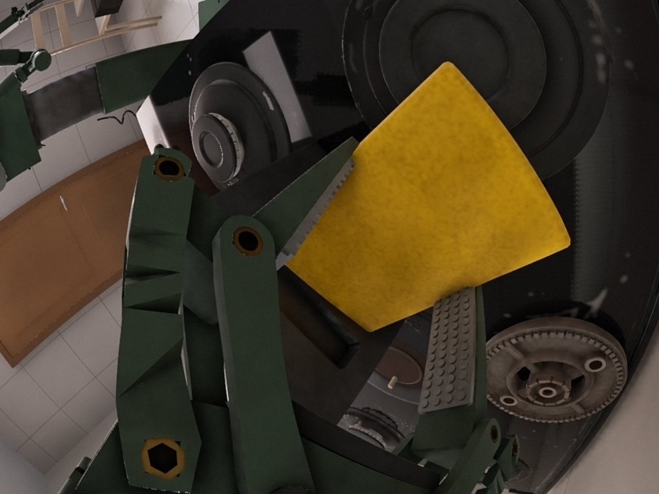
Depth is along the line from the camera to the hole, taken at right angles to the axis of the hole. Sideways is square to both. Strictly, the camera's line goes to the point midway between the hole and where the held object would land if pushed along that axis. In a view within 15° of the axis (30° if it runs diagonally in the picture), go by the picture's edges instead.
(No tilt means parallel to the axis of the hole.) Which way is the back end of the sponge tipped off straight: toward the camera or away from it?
The back end is tipped away from the camera.

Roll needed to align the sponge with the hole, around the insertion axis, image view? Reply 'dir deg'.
cw 12

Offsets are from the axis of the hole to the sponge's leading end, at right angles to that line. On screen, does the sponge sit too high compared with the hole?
Yes

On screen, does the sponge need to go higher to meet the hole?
No

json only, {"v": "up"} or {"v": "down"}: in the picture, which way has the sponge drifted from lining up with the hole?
{"v": "up"}

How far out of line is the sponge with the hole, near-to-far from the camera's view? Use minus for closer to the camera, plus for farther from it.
+18 mm

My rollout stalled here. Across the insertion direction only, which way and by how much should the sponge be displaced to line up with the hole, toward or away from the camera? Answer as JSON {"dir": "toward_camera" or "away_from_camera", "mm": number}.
{"dir": "toward_camera", "mm": 18}
